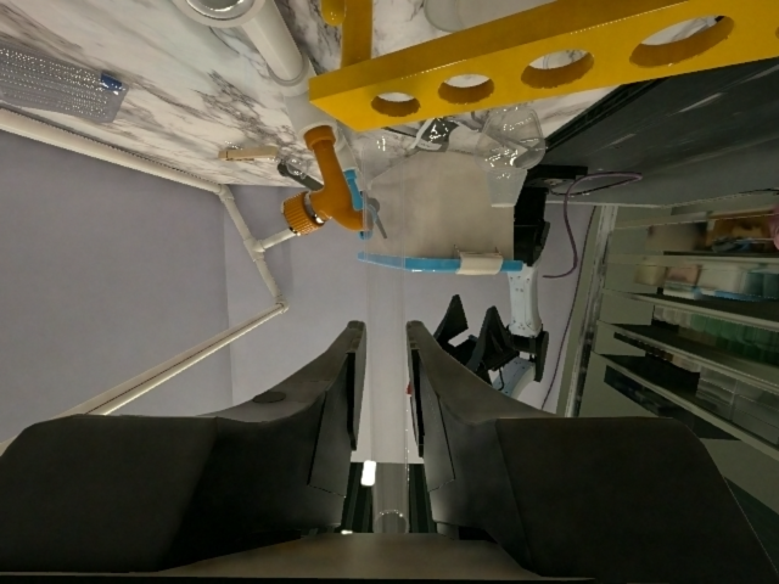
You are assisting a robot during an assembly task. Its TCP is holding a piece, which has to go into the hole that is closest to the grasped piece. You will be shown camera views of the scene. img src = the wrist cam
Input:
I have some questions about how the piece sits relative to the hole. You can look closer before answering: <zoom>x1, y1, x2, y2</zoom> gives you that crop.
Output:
<zoom>290, 50, 500, 260</zoom>
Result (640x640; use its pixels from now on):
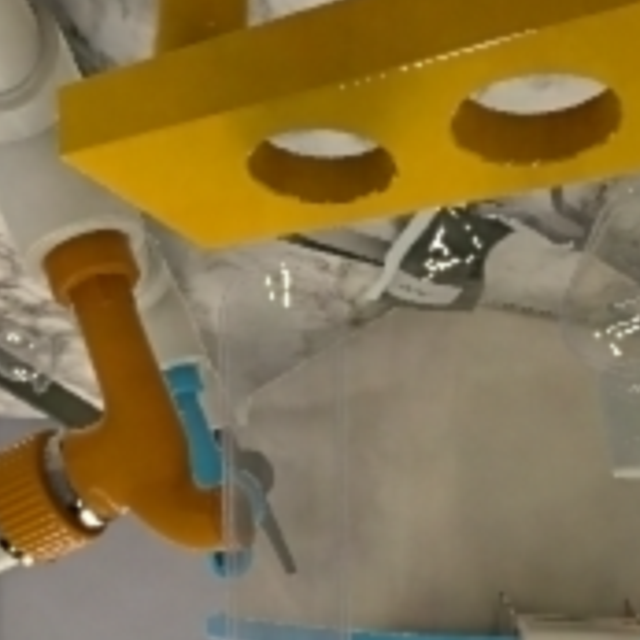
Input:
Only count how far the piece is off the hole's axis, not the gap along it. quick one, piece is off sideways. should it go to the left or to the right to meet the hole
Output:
to the right
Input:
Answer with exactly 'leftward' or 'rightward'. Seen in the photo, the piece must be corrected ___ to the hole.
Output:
rightward
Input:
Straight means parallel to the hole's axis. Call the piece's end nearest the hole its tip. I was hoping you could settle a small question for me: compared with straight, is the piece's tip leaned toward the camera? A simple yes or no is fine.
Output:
No
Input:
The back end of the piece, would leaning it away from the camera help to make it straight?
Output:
Yes
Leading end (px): (279, 262)
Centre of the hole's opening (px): (322, 169)
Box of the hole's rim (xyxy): [248, 131, 395, 202]
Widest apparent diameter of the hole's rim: 147 px
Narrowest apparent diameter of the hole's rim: 71 px
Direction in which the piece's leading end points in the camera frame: [-0.02, -0.99, -0.11]
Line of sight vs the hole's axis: 66°
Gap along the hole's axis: 13.0 mm
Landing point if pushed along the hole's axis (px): (283, 169)
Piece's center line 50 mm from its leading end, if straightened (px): (267, 593)
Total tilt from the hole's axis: 4°
